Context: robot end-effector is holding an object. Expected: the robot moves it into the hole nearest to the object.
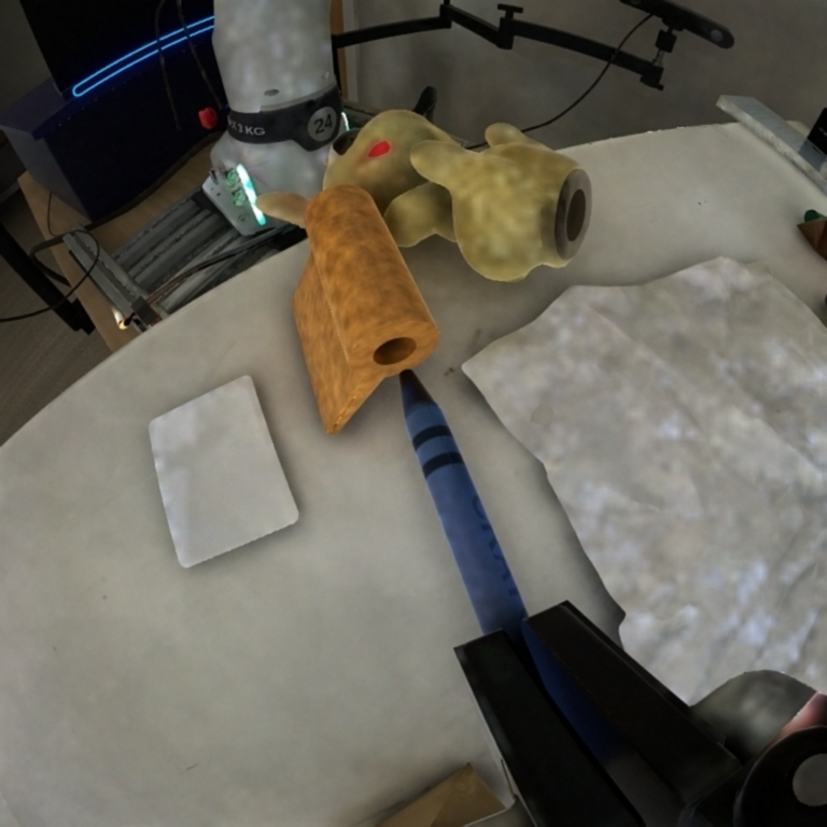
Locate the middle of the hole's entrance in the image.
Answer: [394, 351]

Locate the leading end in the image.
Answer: [405, 373]

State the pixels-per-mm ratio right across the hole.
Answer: 4.5

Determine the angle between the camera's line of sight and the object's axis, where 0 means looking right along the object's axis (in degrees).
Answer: 51

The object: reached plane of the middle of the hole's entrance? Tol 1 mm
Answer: No

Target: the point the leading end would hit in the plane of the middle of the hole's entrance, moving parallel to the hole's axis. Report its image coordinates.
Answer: [396, 350]

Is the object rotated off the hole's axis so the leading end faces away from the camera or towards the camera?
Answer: Away
